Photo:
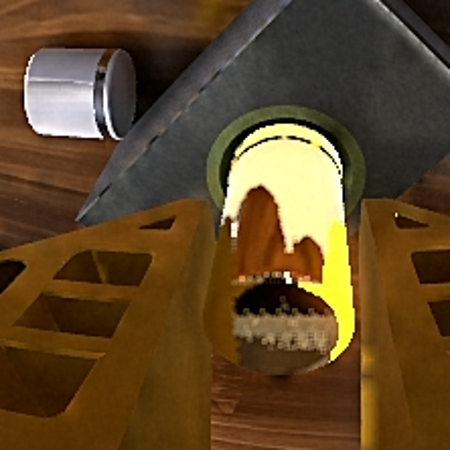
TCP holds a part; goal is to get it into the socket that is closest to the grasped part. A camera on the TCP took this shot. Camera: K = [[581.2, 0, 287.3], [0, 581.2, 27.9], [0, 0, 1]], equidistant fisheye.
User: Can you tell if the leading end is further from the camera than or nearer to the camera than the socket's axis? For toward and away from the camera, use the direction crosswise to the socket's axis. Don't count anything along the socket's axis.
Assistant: Nearer
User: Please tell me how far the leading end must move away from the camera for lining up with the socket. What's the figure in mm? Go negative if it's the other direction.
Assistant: 2.0
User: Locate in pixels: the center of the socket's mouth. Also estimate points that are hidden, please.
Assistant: (285, 177)
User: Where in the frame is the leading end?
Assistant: (286, 172)
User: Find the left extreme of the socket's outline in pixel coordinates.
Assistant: (219, 174)
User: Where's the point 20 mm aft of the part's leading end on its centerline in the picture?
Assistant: (283, 237)
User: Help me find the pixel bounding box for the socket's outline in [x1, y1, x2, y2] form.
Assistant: [219, 118, 352, 230]
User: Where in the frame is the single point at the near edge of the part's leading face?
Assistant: (287, 124)
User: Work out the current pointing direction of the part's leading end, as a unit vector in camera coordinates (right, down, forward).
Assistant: [0.02, -0.31, 0.95]
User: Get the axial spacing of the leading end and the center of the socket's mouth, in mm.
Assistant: 1.4 mm
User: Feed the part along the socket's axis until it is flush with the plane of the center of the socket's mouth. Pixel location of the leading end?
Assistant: (286, 169)
